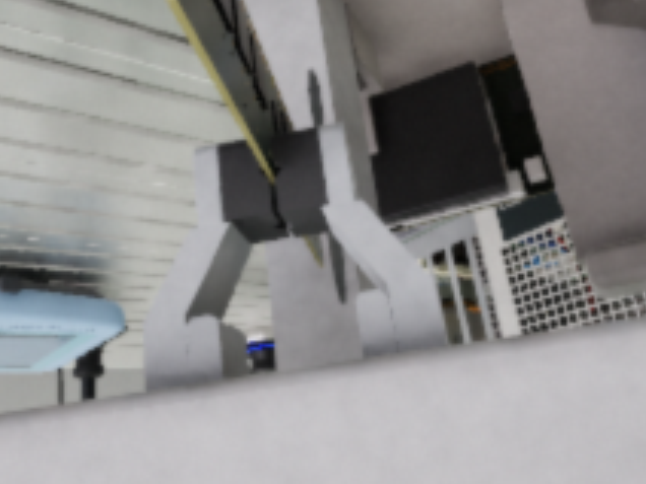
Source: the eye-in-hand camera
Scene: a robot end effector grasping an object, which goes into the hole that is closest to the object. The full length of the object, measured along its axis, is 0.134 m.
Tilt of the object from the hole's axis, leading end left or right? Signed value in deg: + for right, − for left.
-16

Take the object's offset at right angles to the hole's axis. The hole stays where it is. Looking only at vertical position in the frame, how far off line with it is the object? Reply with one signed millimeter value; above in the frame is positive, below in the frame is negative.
+8.3 mm
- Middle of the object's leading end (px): [316, 220]
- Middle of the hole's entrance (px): [336, 251]
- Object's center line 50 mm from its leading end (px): [286, 156]
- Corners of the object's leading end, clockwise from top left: [308, 179], [312, 178], [324, 264], [320, 264]
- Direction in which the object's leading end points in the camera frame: [0.15, 0.34, 0.93]
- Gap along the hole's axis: 7.5 mm
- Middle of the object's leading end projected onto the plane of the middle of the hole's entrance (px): [326, 227]
